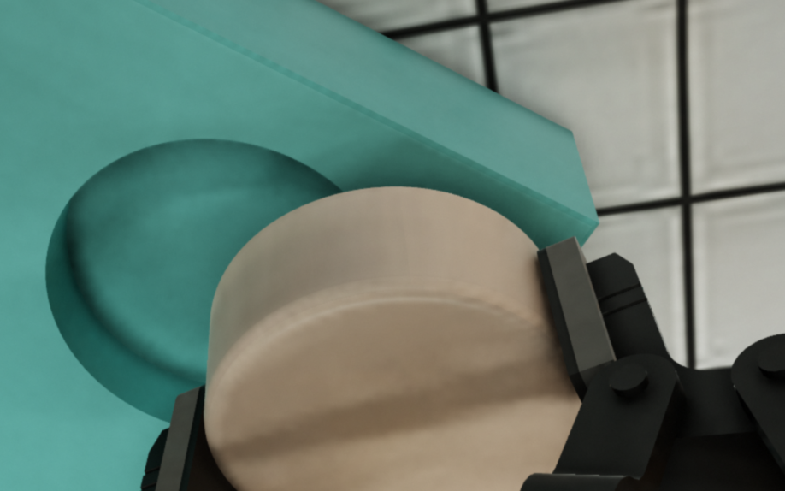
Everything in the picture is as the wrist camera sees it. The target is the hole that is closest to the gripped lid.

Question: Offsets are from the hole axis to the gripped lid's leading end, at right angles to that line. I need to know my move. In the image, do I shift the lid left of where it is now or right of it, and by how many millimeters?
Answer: Left of it, 31.3 mm

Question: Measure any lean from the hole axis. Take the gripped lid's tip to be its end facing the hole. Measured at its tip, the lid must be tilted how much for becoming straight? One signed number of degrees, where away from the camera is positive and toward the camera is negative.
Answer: +8°

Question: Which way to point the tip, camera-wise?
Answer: Away from the camera.

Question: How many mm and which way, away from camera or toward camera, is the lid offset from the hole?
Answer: 4.4 mm toward the camera.

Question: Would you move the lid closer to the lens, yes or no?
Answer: No

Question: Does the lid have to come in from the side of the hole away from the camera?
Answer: No

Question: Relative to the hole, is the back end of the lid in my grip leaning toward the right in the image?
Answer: Yes

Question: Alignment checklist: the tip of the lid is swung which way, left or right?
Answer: left
